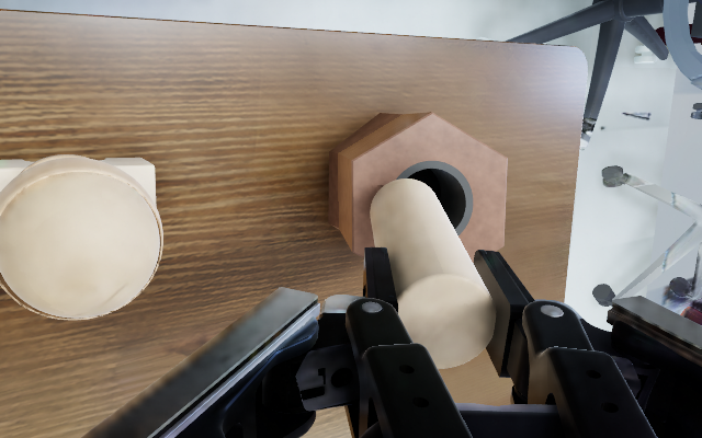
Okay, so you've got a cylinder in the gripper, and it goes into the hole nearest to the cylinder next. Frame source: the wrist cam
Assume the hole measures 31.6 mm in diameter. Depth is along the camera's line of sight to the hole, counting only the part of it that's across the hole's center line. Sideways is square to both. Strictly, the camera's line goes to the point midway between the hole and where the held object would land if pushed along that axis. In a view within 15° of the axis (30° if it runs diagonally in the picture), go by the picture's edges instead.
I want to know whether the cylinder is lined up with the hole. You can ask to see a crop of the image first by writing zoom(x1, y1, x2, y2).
zoom(270, 100, 530, 360)
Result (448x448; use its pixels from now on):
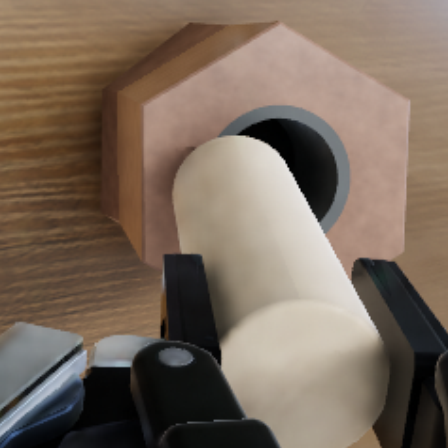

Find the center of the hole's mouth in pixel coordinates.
(277, 181)

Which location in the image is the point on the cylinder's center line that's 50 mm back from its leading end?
(261, 277)

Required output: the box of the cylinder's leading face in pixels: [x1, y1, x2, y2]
[172, 134, 291, 246]

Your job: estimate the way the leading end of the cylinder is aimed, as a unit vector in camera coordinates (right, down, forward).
[-0.02, -0.35, 0.94]

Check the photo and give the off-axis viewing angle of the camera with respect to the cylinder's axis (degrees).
21°

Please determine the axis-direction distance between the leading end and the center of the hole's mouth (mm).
4 mm

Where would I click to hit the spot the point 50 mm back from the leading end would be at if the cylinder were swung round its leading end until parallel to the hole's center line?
(290, 232)

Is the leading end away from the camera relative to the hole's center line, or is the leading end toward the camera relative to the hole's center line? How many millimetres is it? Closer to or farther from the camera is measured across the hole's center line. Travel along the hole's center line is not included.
toward, 10 mm

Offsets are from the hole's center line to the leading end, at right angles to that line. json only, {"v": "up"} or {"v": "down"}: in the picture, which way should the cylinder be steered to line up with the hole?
{"v": "up"}

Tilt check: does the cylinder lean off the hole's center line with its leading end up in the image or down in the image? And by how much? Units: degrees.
up, 12°

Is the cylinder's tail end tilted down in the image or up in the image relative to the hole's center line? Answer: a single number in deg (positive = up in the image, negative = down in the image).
-12
